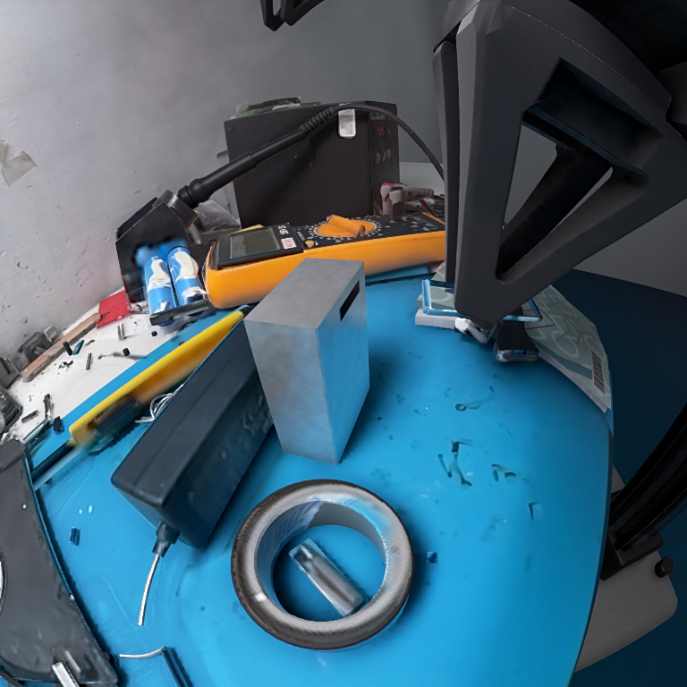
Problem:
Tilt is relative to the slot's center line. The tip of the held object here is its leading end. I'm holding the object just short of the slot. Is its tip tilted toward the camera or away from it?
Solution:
Toward the camera.

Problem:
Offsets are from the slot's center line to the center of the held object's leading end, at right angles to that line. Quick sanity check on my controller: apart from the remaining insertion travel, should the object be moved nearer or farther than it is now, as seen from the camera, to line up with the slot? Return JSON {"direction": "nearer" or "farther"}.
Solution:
{"direction": "farther"}

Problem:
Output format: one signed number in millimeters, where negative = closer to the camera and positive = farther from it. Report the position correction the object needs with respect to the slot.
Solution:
1.9

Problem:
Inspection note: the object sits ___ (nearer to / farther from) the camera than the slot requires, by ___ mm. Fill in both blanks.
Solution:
Nearer to, 1.9 mm

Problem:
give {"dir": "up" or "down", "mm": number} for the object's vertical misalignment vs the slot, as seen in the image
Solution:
{"dir": "up", "mm": 3.8}

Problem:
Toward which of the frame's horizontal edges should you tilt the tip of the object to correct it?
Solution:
Toward the bottom edge
